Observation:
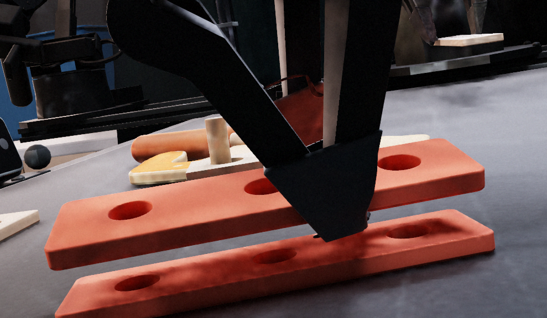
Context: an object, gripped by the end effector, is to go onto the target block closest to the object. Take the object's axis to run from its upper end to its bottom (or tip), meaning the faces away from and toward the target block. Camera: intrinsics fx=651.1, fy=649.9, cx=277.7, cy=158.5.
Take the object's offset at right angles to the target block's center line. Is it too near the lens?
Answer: No

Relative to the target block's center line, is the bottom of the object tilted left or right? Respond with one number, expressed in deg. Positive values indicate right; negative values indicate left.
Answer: -1

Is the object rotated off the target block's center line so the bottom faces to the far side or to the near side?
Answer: Far side

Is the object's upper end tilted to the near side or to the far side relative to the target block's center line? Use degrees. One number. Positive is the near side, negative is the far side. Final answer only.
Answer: 11

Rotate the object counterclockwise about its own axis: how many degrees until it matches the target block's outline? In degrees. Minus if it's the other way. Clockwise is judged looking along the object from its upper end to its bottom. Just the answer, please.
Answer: -1
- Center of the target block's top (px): (275, 256)
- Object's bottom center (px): (269, 207)
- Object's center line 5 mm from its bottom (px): (266, 190)
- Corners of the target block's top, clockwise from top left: (75, 277), (453, 207), (499, 232), (51, 317)
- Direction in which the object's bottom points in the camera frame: [0.12, 0.93, 0.34]
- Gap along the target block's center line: 12.8 mm
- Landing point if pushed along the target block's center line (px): (276, 254)
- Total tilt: 11 degrees
